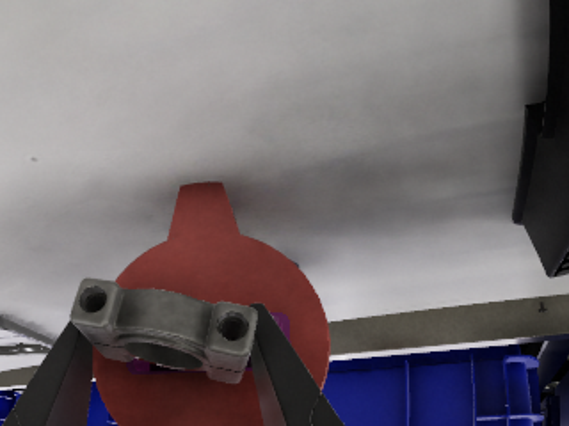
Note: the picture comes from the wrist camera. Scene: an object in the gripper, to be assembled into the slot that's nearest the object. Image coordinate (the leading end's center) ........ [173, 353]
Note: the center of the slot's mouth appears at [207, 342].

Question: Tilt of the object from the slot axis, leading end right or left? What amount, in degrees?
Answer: 6° left

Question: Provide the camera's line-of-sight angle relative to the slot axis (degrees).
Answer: 13

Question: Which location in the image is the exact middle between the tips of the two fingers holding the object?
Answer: [173, 313]

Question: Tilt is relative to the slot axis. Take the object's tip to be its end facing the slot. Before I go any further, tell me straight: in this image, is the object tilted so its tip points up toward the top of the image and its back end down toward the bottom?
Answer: No

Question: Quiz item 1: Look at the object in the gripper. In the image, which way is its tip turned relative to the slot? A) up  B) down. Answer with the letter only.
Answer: B

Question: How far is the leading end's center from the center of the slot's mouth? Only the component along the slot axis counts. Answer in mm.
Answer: Can't tell exactly when looking along the axis: probably 0 to 8 mm. A side view would help.

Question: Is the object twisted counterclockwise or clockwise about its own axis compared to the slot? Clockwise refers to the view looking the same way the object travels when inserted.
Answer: Clockwise

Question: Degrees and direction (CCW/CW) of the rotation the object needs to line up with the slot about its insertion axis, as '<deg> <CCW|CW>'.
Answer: 13 CCW

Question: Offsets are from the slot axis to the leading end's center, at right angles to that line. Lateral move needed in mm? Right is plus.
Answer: 11.4 mm

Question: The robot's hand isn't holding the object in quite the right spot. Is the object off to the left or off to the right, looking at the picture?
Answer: It's off to the left.

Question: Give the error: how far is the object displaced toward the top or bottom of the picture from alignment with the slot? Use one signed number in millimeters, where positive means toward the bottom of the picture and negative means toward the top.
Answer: +3.7 mm

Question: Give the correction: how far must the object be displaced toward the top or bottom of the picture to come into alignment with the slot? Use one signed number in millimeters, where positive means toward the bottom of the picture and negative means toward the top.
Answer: -3.7 mm

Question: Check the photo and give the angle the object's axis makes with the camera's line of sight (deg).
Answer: 16

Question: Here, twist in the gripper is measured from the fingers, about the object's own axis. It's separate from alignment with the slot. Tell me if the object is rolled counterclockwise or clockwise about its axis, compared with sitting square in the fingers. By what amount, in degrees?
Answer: 15° clockwise
